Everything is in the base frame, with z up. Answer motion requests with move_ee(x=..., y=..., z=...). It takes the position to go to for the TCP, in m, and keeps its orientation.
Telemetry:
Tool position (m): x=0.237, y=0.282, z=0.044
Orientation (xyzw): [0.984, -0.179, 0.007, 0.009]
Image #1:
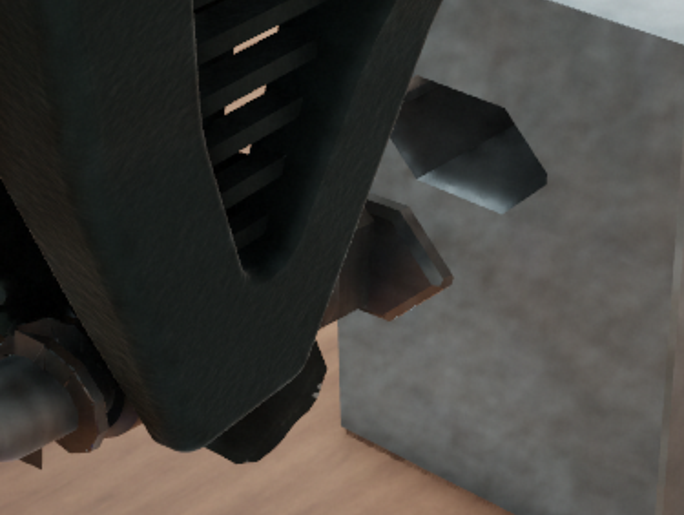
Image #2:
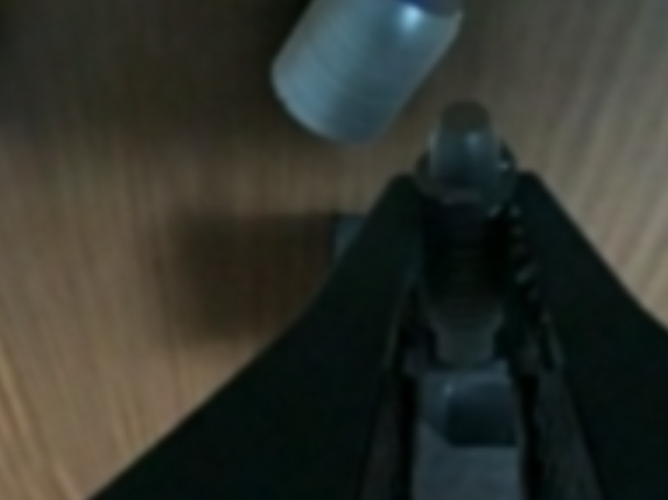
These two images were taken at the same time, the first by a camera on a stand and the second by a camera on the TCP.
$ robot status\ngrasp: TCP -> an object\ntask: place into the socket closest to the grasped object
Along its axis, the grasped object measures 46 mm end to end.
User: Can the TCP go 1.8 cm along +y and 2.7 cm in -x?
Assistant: move_ee(x=0.210, y=0.300, z=0.044)
